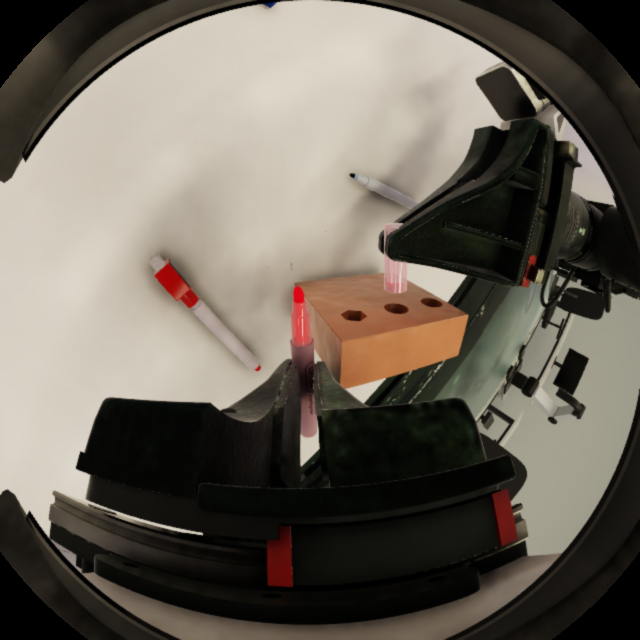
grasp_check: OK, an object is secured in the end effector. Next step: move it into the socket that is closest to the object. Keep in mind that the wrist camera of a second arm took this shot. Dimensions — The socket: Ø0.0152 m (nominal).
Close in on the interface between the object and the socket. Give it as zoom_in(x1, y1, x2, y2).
zoom_in(320, 210, 480, 370)
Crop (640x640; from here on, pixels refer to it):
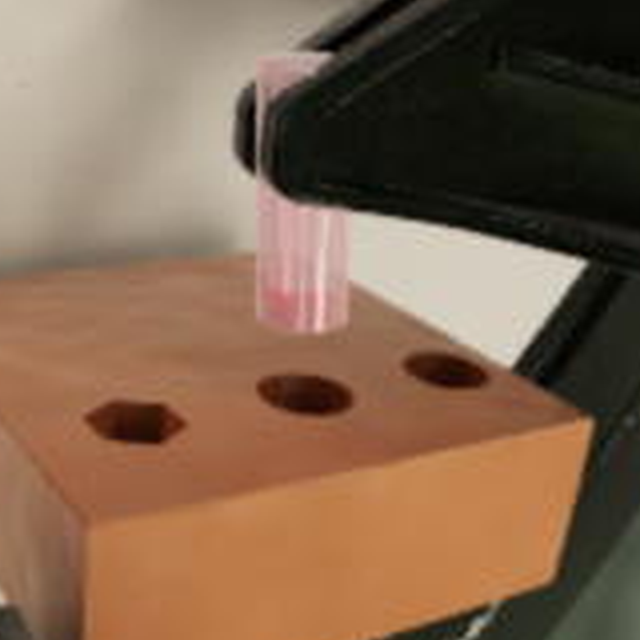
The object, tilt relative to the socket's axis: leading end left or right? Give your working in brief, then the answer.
Leading end at (301, 315)
30 mm back along its center line: (302, 119)
If it were straight, that would be at (318, 118)
The difference has a component of 16.6 px left
At about 7.03 px/mm, that's 16.6 / 7.03 = 2.4 mm
Its tail end leans asin(2.4 / 30) = 5° that way, so its leading end points right
So: right
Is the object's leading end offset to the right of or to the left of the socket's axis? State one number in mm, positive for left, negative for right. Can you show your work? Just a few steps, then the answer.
Leading end at (301, 315), socket at (305, 393)
Gap along the axis ≈ 11.1 mm
Pushed straight in, it lands at (294, 383)
Its miss has a component of 12.3 px left
Scale that way ≈ 6.49 px/mm
Offset = 12.3 / 6.49 = 1.9 mm
So: +1.9
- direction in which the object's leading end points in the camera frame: [0.09, 0.88, 0.46]
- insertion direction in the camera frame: [0.01, 0.89, 0.45]
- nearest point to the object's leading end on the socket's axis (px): (313, 324)
